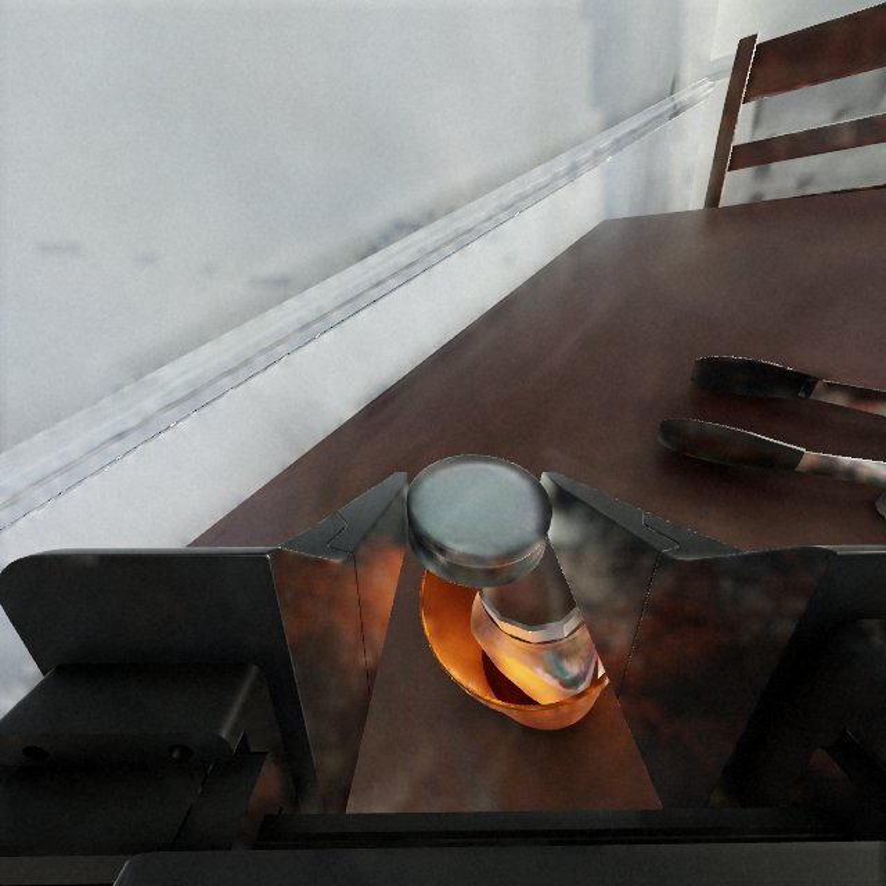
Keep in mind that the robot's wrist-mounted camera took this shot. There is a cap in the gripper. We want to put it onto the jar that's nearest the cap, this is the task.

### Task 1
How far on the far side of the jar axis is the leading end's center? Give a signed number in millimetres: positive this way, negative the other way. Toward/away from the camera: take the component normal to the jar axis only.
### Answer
9
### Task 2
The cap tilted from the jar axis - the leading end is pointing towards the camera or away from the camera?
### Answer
Towards
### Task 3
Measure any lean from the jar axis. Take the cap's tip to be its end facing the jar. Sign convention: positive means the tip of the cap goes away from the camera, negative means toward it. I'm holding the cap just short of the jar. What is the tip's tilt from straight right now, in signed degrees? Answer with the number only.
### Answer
-5.6
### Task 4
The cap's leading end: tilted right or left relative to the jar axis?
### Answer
Left
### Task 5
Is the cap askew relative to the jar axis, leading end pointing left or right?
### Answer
Left
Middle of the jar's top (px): (530, 571)
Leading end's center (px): (475, 526)
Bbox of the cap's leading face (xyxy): [407, 481, 545, 588]
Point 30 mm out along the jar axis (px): (518, 516)
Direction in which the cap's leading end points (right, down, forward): [-0.01, 0.83, 0.56]
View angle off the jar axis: 27.1°
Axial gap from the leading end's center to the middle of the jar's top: 18 mm
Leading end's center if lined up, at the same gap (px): (523, 541)
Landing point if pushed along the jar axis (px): (486, 556)
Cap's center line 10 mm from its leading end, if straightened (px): (468, 507)
